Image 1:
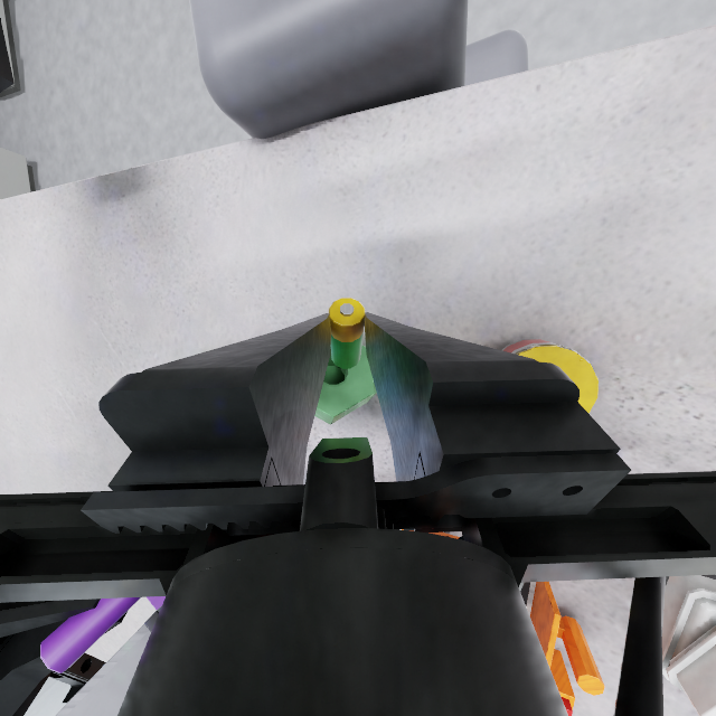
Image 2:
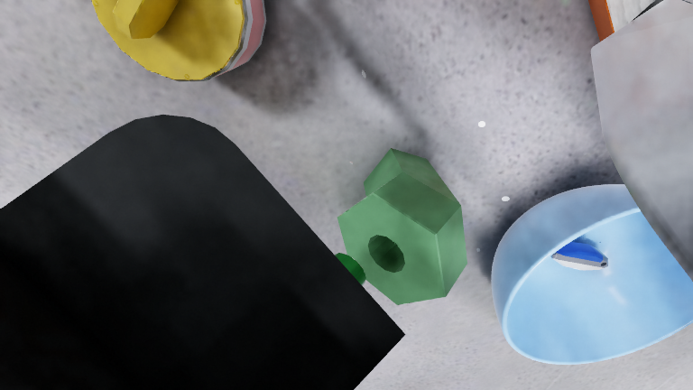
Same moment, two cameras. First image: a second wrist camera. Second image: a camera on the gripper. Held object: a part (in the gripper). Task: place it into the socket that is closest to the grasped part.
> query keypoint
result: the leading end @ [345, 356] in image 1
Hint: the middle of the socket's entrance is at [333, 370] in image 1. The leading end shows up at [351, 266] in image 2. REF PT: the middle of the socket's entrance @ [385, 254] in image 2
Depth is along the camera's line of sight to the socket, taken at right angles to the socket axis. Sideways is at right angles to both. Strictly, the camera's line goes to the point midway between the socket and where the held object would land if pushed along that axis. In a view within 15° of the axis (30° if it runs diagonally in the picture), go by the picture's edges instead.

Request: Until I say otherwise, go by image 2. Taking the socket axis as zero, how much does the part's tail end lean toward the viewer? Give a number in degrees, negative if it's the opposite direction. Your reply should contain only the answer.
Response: -6
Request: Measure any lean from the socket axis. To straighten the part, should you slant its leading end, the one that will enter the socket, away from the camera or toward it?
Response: away
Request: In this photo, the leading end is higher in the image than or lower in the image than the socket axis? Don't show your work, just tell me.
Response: higher
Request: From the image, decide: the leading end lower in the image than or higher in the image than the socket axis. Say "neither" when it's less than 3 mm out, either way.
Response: higher
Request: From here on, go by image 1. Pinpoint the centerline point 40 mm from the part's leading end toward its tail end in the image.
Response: [346, 316]
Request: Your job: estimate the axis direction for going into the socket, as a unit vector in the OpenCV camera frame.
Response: [-0.17, 0.39, 0.91]
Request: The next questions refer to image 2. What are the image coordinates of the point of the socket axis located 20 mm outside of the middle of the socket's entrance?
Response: [358, 280]
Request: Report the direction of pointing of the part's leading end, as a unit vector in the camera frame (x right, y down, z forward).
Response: [0.60, -0.53, 0.60]
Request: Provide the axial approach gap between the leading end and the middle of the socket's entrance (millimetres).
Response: 18 mm
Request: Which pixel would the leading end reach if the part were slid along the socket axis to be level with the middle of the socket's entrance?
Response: [376, 243]
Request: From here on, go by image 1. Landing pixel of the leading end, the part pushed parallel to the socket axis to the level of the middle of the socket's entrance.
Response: [342, 368]
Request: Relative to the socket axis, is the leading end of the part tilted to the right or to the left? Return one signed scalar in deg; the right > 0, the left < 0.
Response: 8
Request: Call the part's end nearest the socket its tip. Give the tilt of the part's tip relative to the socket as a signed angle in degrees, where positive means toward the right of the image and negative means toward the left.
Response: +8°
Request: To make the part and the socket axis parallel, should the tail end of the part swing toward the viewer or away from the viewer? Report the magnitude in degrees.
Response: toward, 2 deg
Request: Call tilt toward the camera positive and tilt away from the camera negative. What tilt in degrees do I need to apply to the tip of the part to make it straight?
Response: -2°
